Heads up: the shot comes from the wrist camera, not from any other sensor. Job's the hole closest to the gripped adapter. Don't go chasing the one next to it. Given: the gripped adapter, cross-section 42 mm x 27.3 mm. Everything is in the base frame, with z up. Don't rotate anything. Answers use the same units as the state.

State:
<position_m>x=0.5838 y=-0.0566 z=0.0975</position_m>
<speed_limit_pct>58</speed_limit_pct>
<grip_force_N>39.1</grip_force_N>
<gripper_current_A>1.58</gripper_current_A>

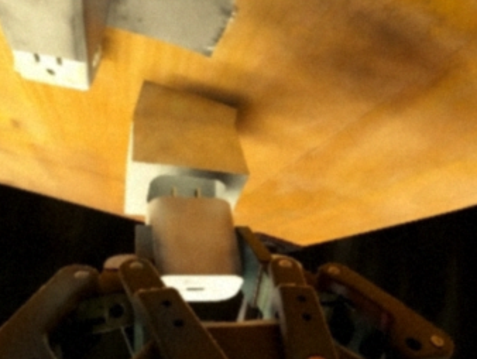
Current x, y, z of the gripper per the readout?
x=0.5838 y=-0.0566 z=0.0975
